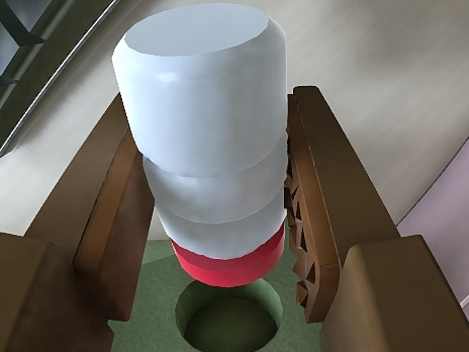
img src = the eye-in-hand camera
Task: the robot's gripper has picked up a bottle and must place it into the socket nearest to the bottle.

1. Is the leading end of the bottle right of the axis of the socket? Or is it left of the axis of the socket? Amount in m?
right, 0.0015 m
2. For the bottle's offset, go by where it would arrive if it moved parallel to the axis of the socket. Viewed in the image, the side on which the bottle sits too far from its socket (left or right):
Right
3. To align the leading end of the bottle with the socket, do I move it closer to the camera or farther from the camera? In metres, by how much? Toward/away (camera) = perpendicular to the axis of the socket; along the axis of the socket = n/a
closer, 0.0052 m
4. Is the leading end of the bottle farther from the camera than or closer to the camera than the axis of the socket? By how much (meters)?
farther, 0.0052 m
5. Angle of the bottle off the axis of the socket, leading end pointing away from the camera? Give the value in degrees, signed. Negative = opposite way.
3
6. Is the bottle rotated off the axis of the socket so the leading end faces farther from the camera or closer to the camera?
farther
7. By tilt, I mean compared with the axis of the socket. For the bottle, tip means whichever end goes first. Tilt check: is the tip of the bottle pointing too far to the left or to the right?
right
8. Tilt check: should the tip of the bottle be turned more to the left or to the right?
left
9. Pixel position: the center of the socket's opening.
(228, 310)
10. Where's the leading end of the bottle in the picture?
(229, 243)
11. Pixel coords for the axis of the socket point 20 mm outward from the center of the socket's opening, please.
(223, 261)
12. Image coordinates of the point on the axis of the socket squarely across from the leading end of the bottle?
(223, 265)
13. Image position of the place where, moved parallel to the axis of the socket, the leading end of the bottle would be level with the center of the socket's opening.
(233, 291)
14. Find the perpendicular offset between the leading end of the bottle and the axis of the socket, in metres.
0.0054 m
